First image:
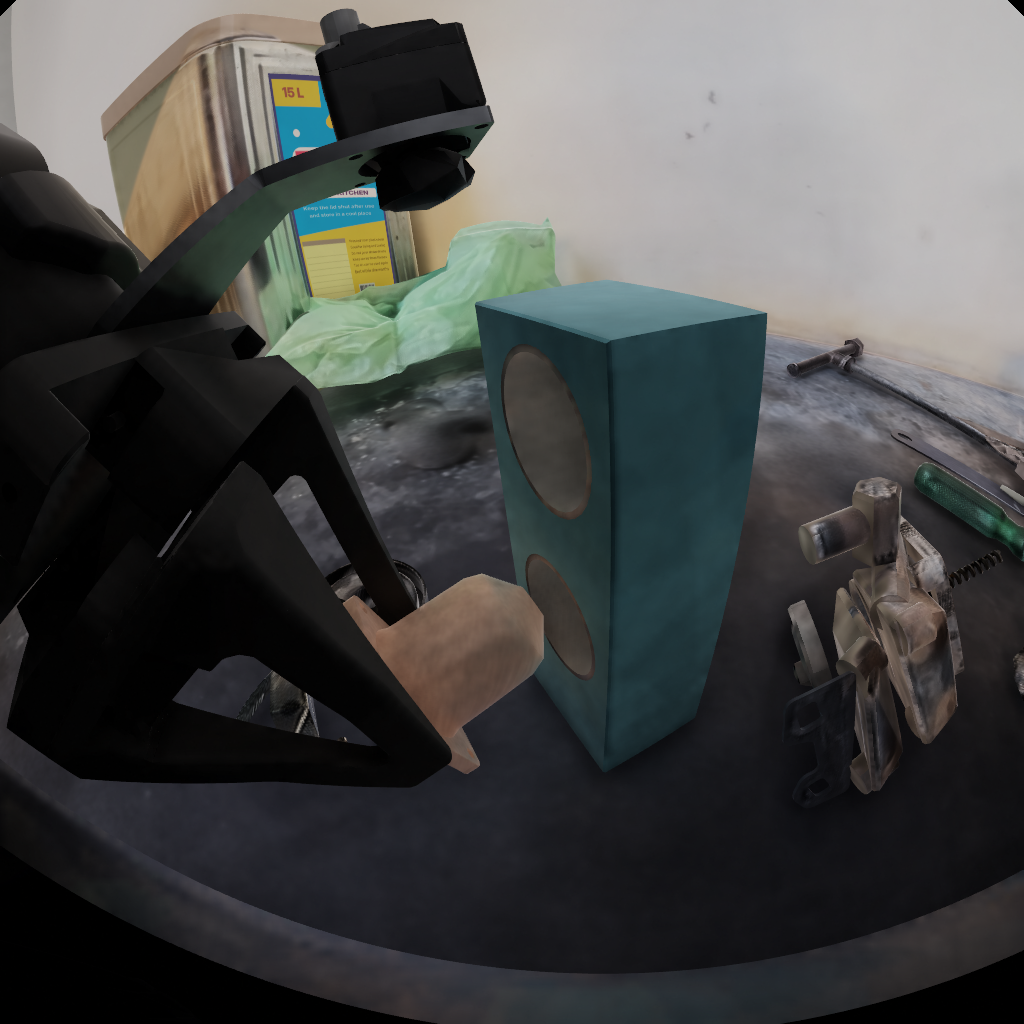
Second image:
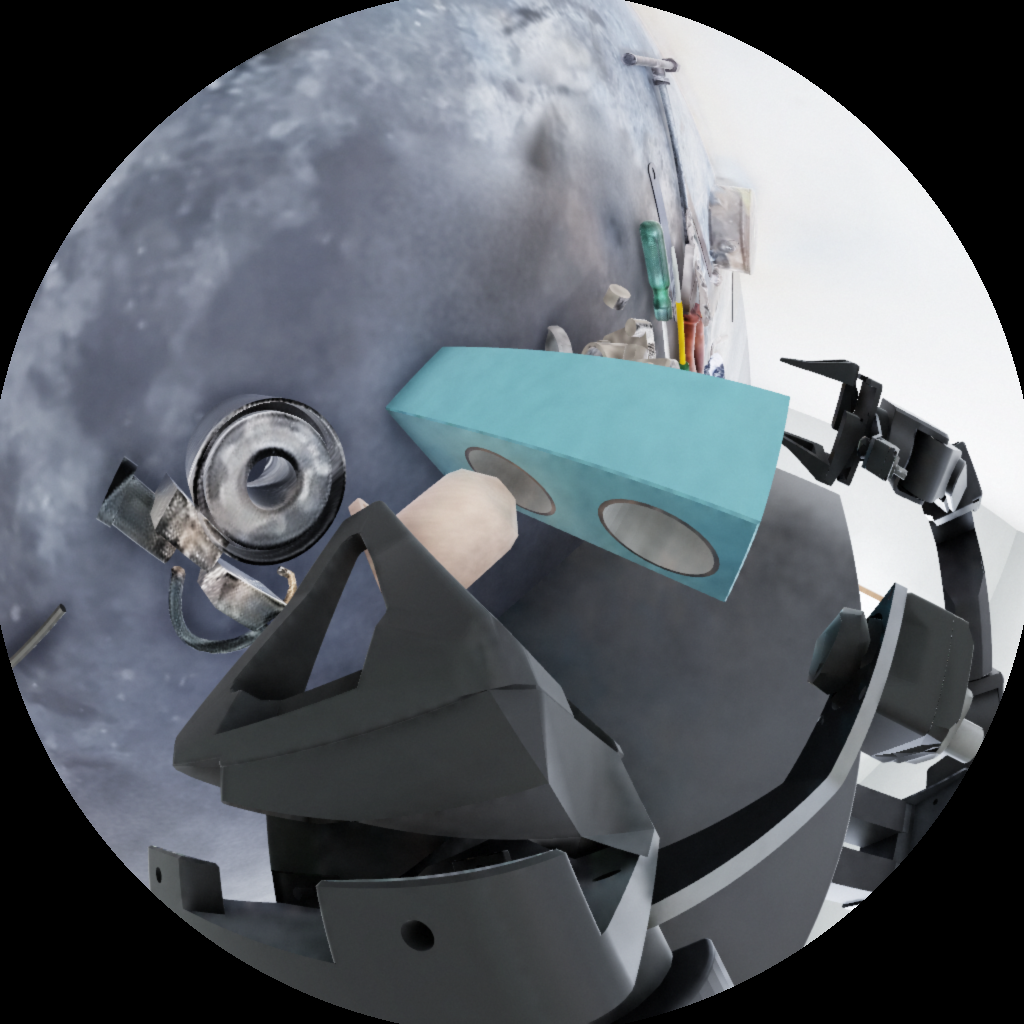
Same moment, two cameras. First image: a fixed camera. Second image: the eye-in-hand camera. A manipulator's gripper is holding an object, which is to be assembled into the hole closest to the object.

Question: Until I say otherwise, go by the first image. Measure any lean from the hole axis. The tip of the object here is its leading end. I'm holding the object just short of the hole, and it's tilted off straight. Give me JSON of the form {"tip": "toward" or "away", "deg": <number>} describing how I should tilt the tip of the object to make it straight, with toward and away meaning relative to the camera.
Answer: {"tip": "away", "deg": 14.5}
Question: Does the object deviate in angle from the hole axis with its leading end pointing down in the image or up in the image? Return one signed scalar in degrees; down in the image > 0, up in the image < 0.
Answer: -12.0
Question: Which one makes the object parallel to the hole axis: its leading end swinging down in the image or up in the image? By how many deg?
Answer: 12.0° down
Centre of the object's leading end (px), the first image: [533, 601]
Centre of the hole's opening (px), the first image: [557, 618]
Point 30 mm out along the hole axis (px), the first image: [451, 665]
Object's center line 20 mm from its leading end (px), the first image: [470, 646]
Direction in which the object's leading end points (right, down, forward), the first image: [0.81, -0.58, 0.10]
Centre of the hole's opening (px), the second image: [509, 483]
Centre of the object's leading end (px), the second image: [505, 488]
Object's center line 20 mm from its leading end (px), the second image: [456, 530]
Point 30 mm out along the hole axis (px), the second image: [456, 557]
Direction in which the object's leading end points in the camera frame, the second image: [0.76, -0.65, 0.05]
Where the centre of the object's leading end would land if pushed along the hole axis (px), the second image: [513, 478]
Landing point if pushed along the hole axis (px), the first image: [547, 595]
